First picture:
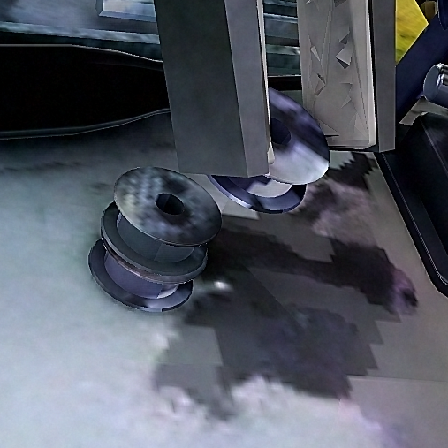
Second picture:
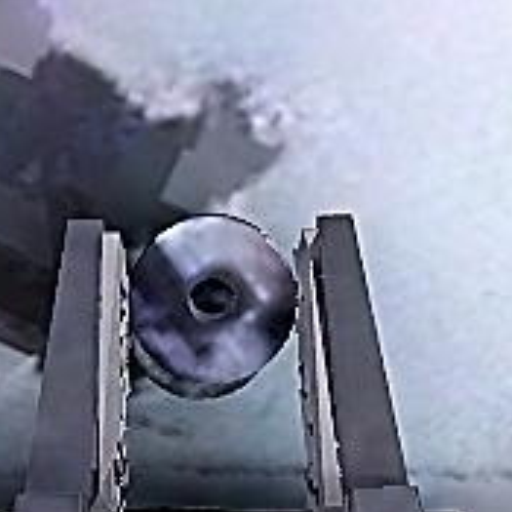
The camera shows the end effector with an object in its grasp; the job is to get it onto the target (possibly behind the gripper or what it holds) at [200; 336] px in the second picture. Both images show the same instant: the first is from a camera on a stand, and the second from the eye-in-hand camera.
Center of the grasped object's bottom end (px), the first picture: (250, 164)
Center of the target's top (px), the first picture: (169, 203)
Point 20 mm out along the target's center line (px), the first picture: (206, 124)
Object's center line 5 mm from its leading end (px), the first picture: (264, 145)
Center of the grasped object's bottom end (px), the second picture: (212, 292)
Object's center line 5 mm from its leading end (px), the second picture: (212, 297)
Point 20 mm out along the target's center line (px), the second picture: (200, 380)
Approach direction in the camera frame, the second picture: [-0.03, -0.02, 1.00]
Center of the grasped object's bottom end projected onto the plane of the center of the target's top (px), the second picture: (210, 251)
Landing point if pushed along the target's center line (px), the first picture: (202, 256)
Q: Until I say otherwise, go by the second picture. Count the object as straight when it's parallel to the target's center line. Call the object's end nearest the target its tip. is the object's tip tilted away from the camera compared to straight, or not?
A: yes
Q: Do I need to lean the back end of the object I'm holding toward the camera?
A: No.
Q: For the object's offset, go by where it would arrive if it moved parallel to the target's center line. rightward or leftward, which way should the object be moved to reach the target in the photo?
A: leftward
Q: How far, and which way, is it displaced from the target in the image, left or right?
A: 1.7 mm right
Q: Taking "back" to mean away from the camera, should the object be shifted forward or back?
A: back
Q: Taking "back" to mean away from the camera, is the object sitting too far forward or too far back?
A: too far forward
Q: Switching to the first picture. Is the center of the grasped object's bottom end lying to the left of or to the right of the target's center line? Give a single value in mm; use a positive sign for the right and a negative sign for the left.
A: 9.9
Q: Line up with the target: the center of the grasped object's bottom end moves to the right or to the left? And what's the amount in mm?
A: 9.9 mm left
